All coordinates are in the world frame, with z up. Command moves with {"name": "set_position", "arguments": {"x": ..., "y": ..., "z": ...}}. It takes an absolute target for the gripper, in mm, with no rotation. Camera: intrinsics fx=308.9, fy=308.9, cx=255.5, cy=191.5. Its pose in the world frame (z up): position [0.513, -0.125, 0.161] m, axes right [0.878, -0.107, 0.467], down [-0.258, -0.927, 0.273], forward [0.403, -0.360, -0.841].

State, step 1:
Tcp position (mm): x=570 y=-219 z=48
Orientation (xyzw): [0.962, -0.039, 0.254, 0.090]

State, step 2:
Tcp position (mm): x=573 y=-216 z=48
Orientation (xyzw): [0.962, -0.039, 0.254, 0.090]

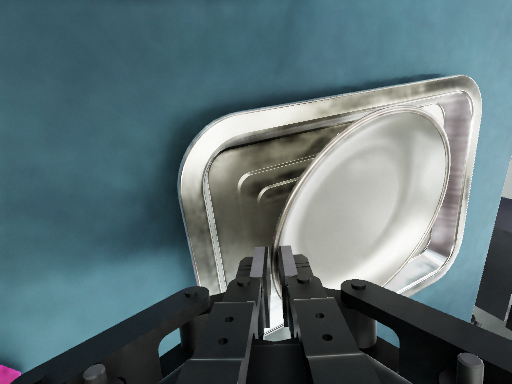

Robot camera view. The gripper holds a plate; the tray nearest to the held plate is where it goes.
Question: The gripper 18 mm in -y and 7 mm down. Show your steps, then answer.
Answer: Now at x=573 y=-216 z=48
Move by x=0 y=-18 z=-7
x: 573 + 0 = 573
y: -216 - 18 = -234
z: 48 - 7 = 41
Answer: {"name": "set_position", "arguments": {"x": 573, "y": -234, "z": 41}}
